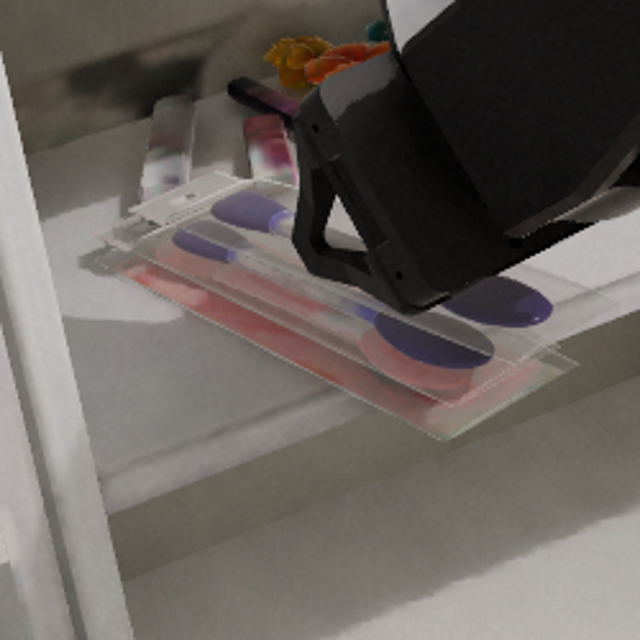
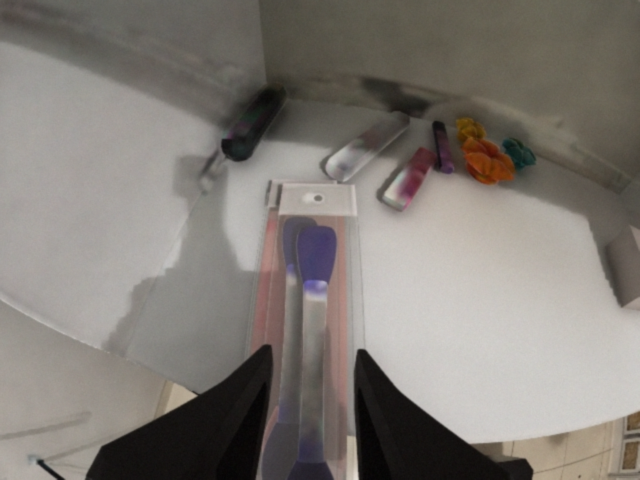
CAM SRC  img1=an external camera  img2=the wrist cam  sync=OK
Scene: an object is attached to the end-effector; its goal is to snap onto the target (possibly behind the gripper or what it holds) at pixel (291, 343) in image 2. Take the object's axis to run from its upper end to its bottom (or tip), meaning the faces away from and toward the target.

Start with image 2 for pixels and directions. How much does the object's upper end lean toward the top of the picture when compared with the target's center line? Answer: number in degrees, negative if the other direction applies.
1

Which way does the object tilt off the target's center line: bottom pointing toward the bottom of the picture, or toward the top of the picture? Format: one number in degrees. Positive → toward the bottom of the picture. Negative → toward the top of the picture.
1

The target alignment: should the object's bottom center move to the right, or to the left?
left
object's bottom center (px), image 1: (334, 254)
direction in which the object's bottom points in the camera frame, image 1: [0.22, 0.92, 0.34]
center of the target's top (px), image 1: (311, 271)
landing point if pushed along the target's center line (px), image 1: (335, 261)

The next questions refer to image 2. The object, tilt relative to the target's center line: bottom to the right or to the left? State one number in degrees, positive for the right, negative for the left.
0
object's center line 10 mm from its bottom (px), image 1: (329, 227)

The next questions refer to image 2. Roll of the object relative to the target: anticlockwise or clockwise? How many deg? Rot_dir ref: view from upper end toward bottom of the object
0°

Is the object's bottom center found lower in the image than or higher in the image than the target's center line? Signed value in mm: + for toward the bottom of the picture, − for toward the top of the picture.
1.0

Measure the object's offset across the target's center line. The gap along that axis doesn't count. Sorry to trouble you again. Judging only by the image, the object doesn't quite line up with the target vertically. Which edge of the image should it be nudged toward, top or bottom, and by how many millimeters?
Top, 1.0 mm
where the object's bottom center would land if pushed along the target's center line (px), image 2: (314, 346)
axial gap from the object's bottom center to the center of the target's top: 2.9 mm
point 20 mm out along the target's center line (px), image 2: (287, 333)
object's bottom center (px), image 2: (314, 345)
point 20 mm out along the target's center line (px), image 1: (303, 219)
